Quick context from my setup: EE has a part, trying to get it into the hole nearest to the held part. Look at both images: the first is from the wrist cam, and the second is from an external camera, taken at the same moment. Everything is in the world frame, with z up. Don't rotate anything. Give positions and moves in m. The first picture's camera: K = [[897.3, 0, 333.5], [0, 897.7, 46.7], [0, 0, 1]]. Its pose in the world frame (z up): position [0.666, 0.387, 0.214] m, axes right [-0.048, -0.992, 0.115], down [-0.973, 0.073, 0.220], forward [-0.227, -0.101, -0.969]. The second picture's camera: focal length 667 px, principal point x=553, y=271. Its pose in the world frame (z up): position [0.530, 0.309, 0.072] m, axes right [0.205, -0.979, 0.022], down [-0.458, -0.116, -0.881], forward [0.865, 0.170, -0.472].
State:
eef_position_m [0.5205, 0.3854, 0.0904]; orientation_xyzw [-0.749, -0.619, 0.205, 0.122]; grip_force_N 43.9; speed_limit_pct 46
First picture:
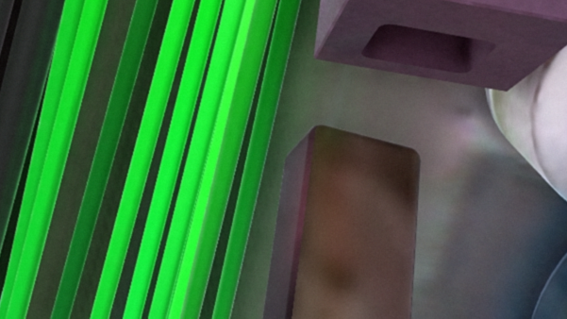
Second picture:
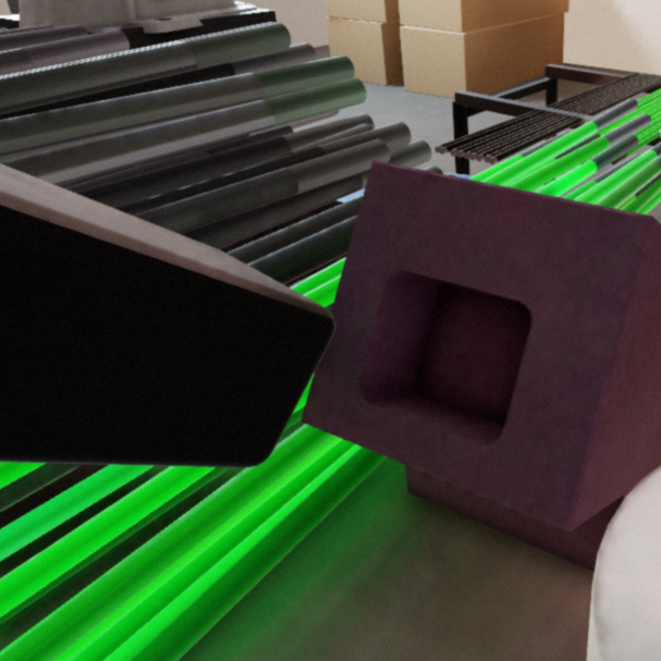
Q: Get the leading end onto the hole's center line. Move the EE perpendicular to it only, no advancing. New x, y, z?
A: [0.5193, 0.3705, 0.0943]

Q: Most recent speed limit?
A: 46%
